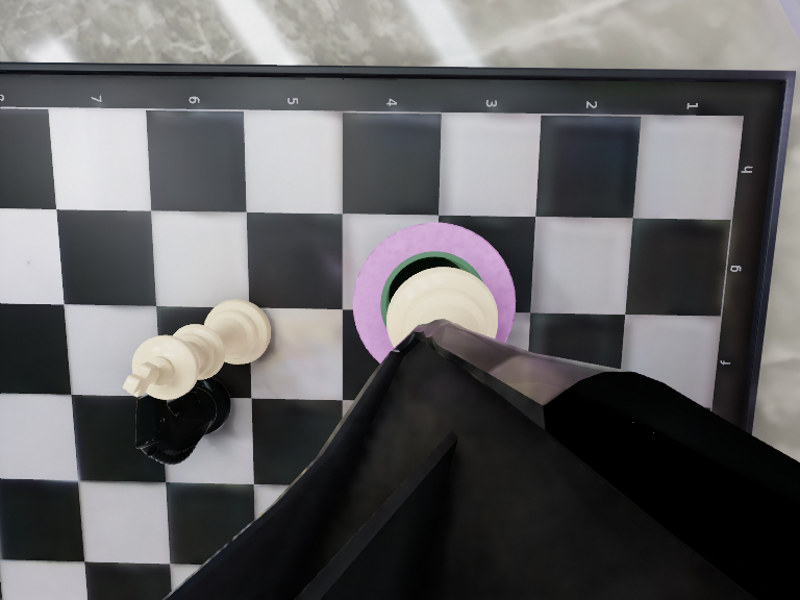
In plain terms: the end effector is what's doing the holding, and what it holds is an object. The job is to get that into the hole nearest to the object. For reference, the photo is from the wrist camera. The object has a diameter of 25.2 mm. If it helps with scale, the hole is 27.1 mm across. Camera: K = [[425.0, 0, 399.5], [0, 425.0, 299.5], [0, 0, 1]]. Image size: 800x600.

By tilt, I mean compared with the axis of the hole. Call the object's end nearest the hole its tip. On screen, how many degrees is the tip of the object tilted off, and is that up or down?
10°, up
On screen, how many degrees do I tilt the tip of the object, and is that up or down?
10°, down
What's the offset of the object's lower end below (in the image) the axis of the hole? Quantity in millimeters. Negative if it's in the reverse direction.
0.3
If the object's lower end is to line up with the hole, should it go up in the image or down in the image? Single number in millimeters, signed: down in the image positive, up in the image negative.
-0.3
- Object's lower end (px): [441, 318]
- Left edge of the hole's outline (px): [385, 305]
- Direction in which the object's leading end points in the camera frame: [-0.01, -0.30, 0.96]
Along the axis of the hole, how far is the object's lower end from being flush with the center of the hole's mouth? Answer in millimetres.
Hard to tell when looking along the axis: probably 12 to 25 mm. A side view would settle it.
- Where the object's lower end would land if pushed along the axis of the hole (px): [435, 306]
